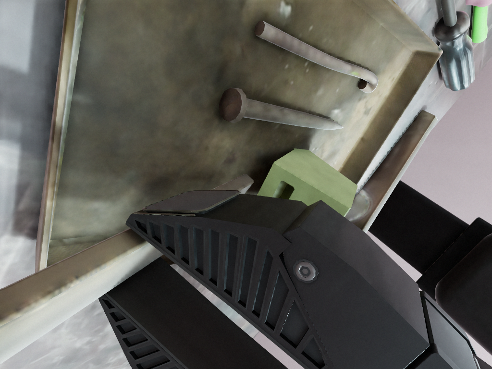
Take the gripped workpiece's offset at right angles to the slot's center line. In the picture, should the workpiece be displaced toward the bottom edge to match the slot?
Yes

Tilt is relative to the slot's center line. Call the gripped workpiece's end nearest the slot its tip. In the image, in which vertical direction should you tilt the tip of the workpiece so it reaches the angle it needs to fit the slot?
Up

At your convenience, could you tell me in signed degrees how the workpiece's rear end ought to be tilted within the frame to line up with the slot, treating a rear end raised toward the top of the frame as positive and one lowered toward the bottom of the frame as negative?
-2.4°

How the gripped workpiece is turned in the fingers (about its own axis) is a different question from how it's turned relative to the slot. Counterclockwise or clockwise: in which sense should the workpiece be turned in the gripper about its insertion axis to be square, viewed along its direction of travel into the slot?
Counterclockwise

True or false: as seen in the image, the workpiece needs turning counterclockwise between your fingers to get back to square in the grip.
True

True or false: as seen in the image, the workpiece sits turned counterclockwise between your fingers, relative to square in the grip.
False

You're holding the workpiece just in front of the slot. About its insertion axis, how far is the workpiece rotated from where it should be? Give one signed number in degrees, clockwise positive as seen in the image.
+12.1°

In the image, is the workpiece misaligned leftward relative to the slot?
Yes

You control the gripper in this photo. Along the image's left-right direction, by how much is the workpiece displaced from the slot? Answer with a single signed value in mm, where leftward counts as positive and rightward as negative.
+20 mm
